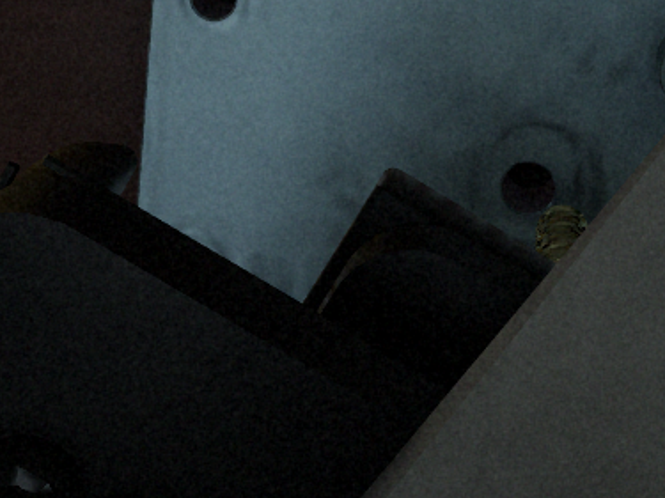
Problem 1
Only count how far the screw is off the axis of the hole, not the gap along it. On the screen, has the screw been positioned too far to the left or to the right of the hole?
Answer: It has been positioned too far to the right.
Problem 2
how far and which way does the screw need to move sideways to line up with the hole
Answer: 5.7 mm left
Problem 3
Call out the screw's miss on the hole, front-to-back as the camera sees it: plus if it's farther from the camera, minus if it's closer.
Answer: +4.1 mm
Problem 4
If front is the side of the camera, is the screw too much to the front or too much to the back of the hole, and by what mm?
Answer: Too much to the back, 4.1 mm.
